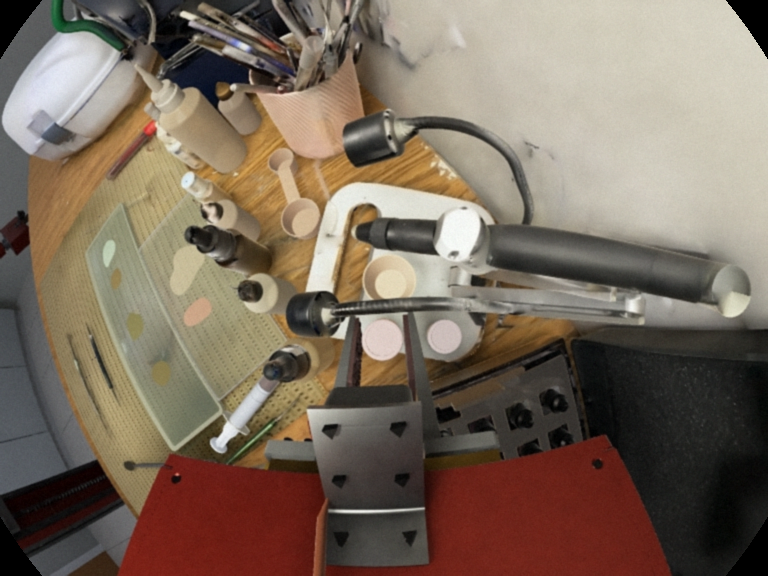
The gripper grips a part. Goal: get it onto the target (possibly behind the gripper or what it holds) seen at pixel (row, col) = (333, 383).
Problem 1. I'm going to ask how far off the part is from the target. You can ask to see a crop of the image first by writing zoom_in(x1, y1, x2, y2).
zoom_in(330, 300, 430, 400)
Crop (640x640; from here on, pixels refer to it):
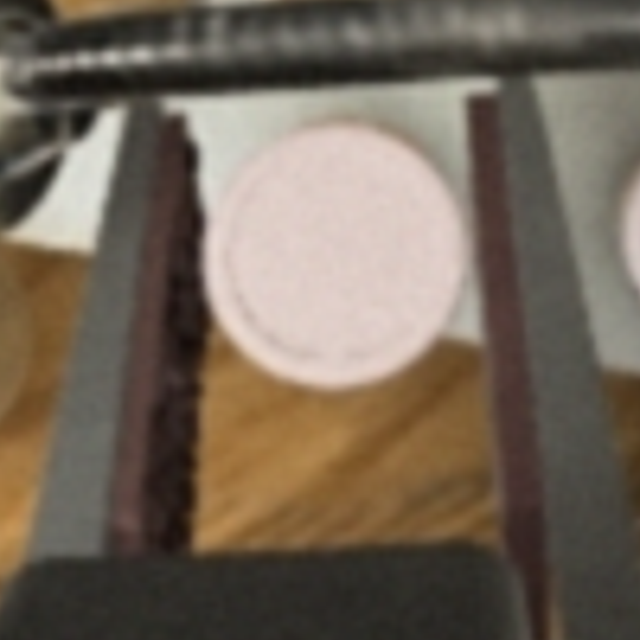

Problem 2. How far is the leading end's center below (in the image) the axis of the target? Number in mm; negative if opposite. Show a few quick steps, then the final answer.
Leading end at [337, 258], target at [340, 216]
Gap along the axis ≈ 32.4 mm
Pushed straight on, it lands at [357, 237]
Its miss has a component of 20.4 px down in the image
Scale that way ≈ 9.34 px/mm
Offset = 20.4 / 9.34 = 2.2 mm
Answer: 2.2
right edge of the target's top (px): [441, 216]
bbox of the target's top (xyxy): [242, 116, 439, 315]
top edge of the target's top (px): [340, 116]
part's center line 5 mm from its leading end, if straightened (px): [333, 262]
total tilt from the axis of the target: 8°
